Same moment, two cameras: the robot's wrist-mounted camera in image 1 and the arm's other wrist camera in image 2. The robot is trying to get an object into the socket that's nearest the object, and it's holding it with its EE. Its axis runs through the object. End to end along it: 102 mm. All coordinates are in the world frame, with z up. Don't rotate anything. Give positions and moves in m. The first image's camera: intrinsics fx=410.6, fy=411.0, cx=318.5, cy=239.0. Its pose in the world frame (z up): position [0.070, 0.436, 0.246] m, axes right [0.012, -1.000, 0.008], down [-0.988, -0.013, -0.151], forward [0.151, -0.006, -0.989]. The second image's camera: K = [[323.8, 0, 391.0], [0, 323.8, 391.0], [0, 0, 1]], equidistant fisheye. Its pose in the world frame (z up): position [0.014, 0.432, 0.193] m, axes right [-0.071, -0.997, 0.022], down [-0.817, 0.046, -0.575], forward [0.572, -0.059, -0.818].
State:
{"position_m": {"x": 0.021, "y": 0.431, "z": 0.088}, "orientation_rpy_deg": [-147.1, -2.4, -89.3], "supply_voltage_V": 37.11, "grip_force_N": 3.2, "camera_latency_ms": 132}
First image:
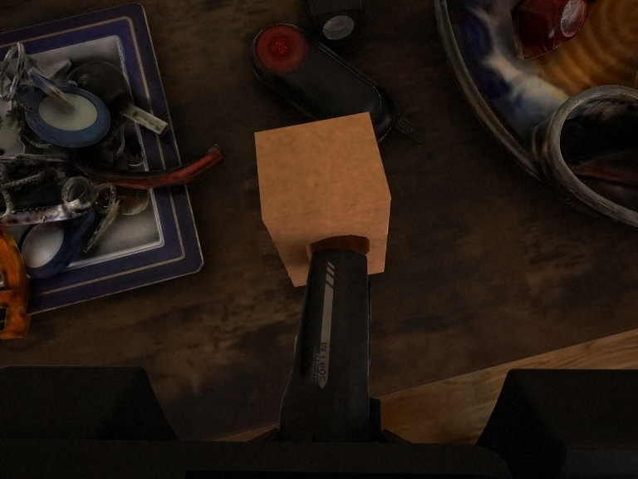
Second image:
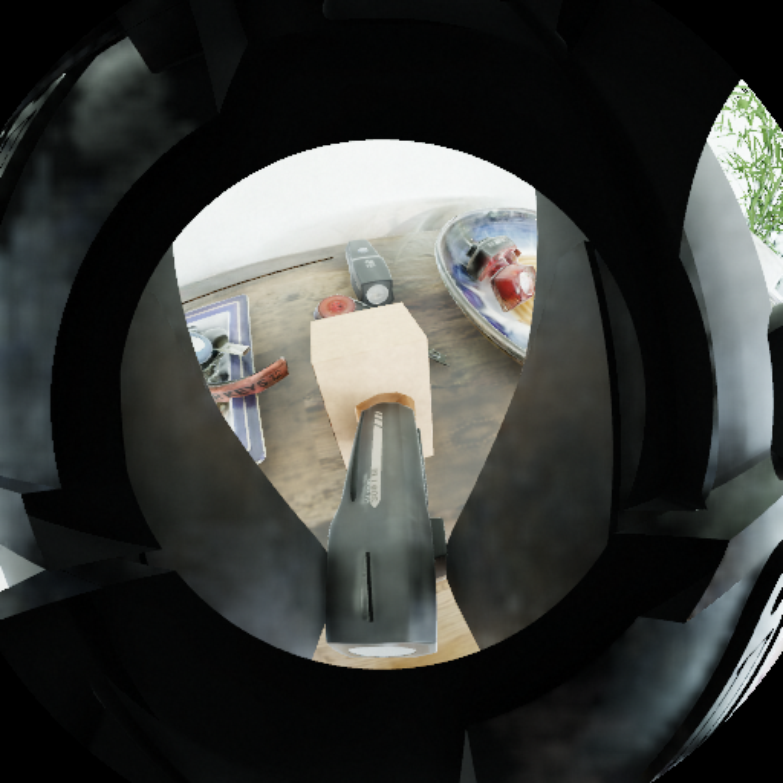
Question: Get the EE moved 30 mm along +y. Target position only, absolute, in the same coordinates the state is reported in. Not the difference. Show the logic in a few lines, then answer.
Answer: Now at {"x": 0.021, "y": 0.431, "z": 0.088}
Move by {"x": 0.000, "y": 0.030, "z": 0.000}
x: 0.021 + 0.000 = 0.021
y: 0.431 + 0.030 = 0.461
z: 0.088 + 0.000 = 0.088
Answer: {"x": 0.021, "y": 0.461, "z": 0.088}

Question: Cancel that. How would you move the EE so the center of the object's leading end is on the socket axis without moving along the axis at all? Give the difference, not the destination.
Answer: {"x": 0.000, "y": 0.000, "z": -0.001}
